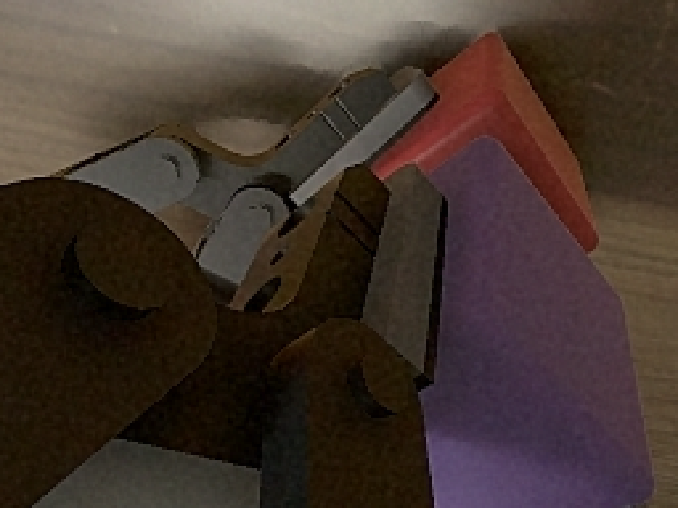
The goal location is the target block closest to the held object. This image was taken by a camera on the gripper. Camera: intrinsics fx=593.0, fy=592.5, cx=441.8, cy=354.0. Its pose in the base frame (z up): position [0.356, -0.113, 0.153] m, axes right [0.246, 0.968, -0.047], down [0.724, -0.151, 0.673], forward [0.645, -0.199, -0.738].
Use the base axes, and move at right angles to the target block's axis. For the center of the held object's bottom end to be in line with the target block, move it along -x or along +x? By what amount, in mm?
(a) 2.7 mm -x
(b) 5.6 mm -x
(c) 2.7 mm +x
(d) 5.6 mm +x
c

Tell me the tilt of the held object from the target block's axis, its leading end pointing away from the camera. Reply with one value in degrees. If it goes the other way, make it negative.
-3

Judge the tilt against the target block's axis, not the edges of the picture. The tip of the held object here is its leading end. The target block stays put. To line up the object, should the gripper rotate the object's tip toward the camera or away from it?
Rotate the tip 3° away from the camera.

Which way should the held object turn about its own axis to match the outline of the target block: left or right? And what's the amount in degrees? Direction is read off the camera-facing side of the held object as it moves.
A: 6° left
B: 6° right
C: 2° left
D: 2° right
D

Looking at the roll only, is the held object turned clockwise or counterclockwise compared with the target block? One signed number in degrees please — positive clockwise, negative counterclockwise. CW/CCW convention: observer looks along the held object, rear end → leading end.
-2

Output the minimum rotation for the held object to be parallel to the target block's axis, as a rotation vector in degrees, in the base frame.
[-4, -3, 0]

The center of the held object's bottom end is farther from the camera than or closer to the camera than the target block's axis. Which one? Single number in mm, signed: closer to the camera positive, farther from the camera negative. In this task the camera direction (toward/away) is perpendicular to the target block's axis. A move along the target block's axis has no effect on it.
+2.6

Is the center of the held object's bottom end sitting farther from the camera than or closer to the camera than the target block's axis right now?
closer

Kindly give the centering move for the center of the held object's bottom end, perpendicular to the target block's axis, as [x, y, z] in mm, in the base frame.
[2.7, -0.1, 0.0]

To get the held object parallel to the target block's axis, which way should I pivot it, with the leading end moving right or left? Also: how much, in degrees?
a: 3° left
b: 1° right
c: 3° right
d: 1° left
a

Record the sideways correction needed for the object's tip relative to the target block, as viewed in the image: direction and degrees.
Left, 3°
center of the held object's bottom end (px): (466, 279)
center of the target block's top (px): (470, 230)
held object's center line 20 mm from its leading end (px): (457, 359)
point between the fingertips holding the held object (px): (476, 341)
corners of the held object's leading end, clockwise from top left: (307, 258), (489, 124), (625, 300), (450, 383)
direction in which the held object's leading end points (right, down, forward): [0.09, -0.71, 0.69]
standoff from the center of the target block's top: 21.5 mm
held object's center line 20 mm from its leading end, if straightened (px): (463, 354)
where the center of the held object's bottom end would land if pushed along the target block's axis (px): (467, 219)
